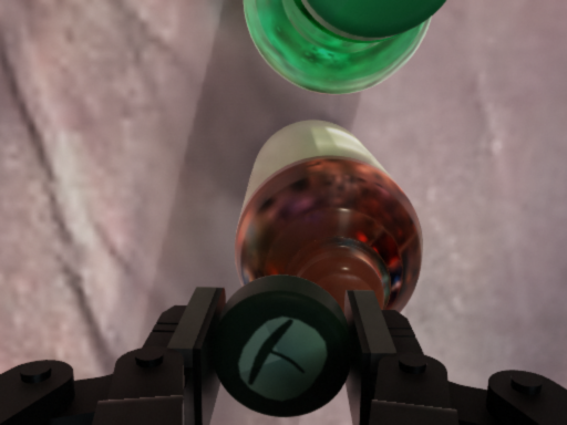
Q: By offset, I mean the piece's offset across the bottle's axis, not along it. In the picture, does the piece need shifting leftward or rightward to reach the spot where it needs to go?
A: It needs shifting rightward.
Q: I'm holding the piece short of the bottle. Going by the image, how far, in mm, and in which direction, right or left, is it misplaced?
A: 15 mm, left
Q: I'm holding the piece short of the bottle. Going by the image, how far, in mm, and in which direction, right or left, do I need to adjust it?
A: 15 mm, right
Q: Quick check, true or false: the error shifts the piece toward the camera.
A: True
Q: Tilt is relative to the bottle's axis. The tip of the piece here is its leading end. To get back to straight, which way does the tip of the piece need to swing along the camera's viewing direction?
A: Toward the camera
